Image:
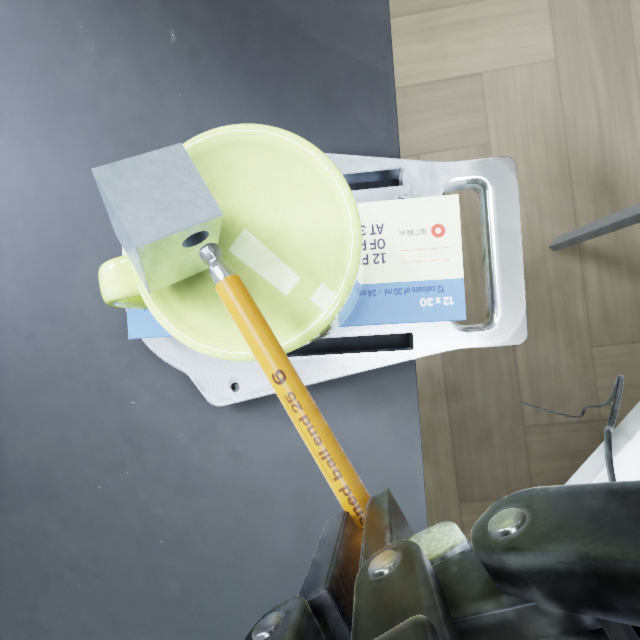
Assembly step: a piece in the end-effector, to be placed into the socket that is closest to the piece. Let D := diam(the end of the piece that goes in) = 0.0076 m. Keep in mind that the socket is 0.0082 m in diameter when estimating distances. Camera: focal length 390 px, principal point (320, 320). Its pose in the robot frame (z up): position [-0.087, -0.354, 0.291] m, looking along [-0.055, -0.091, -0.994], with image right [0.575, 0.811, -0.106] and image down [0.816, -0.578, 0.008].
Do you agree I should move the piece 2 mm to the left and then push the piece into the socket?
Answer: No. Tilt the piece's rear end 5° away from the viewer, pivoting on its leading end. Then make that move, and push it straight in.
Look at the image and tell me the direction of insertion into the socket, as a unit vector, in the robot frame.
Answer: [-1.00, 0.08, 0.00]
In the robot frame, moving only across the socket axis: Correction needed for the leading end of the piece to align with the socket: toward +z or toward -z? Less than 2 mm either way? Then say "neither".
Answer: neither
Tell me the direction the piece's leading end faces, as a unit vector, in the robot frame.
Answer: [-1.00, 0.06, -0.08]
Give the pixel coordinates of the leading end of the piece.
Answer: (206, 247)
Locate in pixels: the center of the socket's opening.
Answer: (195, 239)
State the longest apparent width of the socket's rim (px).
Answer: 30
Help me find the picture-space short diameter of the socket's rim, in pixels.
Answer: 11
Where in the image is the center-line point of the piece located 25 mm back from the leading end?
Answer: (250, 322)
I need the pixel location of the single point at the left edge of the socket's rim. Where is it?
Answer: (182, 246)
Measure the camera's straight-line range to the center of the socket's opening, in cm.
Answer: 11.7 cm
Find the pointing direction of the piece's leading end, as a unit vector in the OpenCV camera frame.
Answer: [-0.52, -0.85, 0.13]
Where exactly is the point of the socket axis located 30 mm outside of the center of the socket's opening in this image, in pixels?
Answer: (249, 331)
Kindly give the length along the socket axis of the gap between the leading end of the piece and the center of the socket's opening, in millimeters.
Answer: 3
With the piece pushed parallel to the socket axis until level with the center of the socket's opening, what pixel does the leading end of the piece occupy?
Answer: (200, 237)
